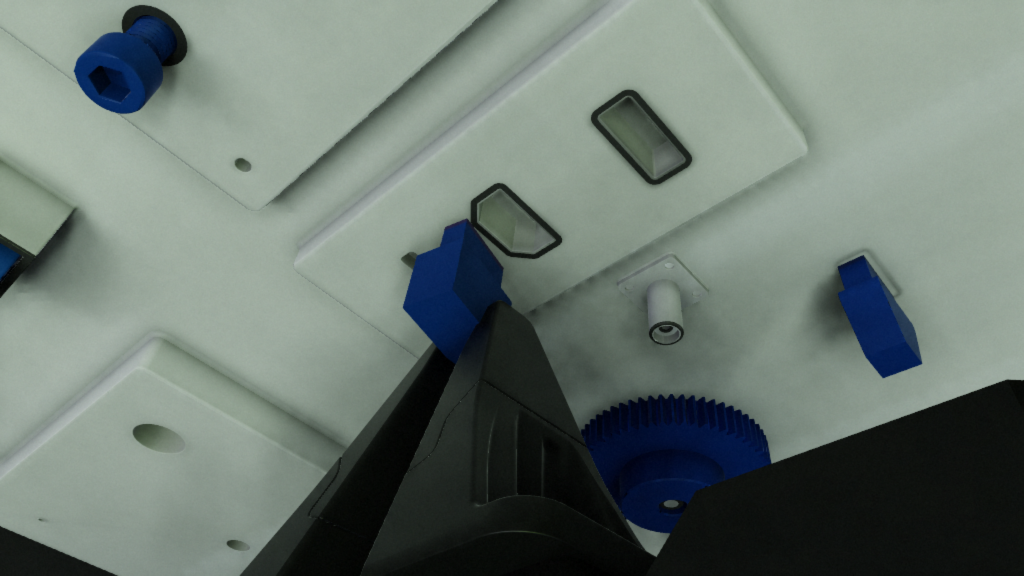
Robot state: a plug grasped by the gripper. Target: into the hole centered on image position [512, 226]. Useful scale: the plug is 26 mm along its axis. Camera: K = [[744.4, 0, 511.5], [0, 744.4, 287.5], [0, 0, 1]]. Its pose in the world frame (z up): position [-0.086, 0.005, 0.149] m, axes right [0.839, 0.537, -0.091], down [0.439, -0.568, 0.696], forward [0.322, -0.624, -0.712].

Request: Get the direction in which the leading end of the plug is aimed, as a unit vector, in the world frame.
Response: [0.00, -0.01, -1.00]
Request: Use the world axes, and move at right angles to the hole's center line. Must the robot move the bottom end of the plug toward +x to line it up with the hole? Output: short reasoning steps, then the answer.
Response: Move to the right ≈ 8.6 mm, along [0.91, 0.41, 0.00]
Move away from the viewer ≈ -4.4 mm, along [0.41, -0.91, 0.00]
x: 8.6 × 0.91 + -4.4 × 0.41 = 6.0 mm
Answer: Yes
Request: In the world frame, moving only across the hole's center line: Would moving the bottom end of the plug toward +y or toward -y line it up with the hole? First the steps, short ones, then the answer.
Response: Move to the right ≈ 8.6 mm, along [0.91, 0.41, 0.00]
Move away from the viewer ≈ -4.4 mm, along [0.41, -0.91, 0.00]
y: 8.6 × 0.41 + -4.4 × -0.91 = 7.5 mm
Answer: +y
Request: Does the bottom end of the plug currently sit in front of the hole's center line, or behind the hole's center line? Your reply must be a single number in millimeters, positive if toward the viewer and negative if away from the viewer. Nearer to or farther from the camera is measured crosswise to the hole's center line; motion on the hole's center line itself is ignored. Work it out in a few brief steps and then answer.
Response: Leading end at [471, 249], hole at [512, 226]
Gap along the axis ≈ 5.5 mm
Pushed straight in, it lands at [474, 234]
Its miss has a component of 14.3 px away from the viewer
Scale that way ≈ 3.24 px/mm
Offset = 14.3 / 3.24 = 4.4 mm
Answer: -4.4
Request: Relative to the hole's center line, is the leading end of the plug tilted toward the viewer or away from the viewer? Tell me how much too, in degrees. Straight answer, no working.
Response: Away, 1 deg
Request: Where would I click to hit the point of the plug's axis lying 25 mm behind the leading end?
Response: [455, 327]
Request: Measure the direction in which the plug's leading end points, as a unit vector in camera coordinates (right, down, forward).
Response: [0.09, -0.69, 0.72]
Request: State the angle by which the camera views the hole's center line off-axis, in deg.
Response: 40 deg
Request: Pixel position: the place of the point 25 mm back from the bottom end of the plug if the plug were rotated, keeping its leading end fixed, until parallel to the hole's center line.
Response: [455, 328]
